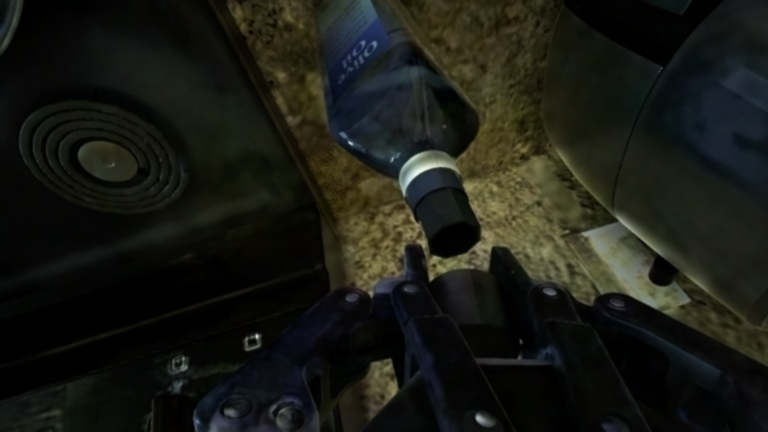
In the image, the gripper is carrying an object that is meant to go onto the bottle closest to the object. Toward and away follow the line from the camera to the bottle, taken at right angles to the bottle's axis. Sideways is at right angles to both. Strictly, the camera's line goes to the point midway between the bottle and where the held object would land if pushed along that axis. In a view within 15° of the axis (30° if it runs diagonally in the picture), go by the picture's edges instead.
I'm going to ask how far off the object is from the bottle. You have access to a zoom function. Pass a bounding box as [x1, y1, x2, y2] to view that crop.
[310, 180, 530, 400]
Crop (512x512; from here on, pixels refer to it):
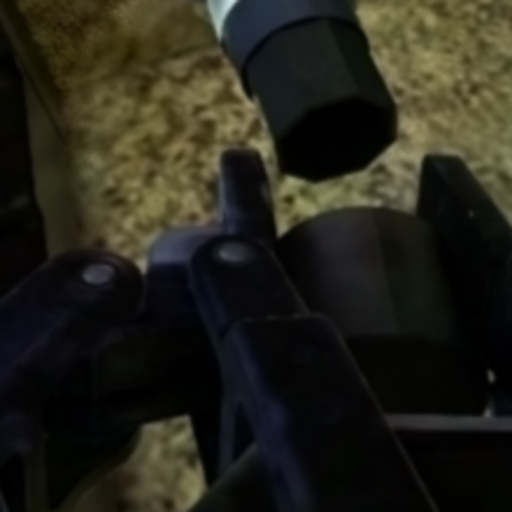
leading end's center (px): (356, 275)
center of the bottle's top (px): (336, 140)
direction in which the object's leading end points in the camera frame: [0.03, -0.58, 0.82]
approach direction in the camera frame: [-0.19, -0.70, 0.69]
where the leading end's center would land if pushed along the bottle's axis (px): (300, 130)
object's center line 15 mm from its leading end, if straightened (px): (387, 356)
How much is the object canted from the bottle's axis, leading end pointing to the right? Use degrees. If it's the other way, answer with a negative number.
8
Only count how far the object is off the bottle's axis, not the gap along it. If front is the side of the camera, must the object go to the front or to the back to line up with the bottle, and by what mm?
To the back, 7.0 mm.
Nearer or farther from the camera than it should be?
nearer
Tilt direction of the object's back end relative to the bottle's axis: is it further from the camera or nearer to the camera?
nearer
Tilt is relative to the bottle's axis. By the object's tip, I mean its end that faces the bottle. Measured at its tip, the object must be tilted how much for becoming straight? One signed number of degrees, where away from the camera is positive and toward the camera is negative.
-14°
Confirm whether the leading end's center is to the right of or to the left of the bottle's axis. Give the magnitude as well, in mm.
5.8 mm left
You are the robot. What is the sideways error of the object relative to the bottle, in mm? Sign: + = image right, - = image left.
-5.8 mm
